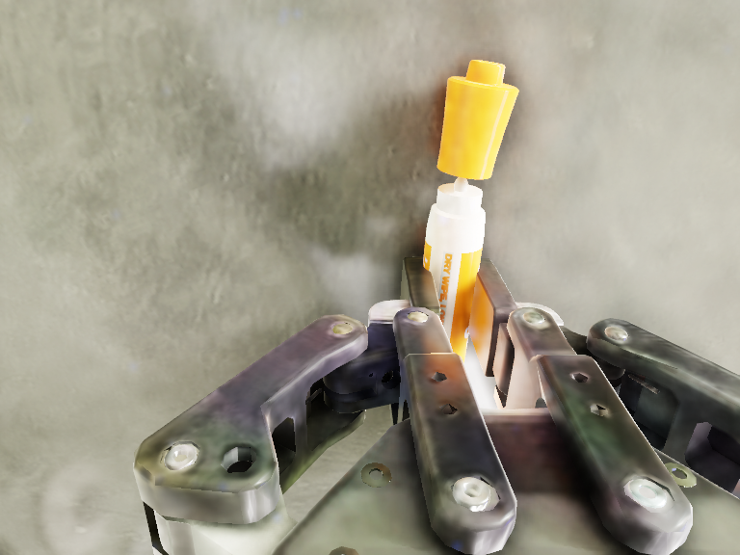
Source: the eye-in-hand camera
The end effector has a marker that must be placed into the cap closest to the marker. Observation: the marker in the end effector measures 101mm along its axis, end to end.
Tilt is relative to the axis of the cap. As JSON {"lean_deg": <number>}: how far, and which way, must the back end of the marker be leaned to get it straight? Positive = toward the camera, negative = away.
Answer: {"lean_deg": 2}
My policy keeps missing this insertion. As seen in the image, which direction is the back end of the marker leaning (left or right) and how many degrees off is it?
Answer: Right, 5 degrees
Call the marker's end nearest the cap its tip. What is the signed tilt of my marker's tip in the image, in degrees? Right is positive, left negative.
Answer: -5°
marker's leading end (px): (462, 176)
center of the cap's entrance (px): (463, 171)
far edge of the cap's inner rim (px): (465, 165)
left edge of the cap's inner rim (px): (439, 166)
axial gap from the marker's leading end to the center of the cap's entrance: 1.6 mm
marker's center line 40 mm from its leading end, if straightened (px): (435, 298)
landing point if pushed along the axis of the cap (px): (463, 171)
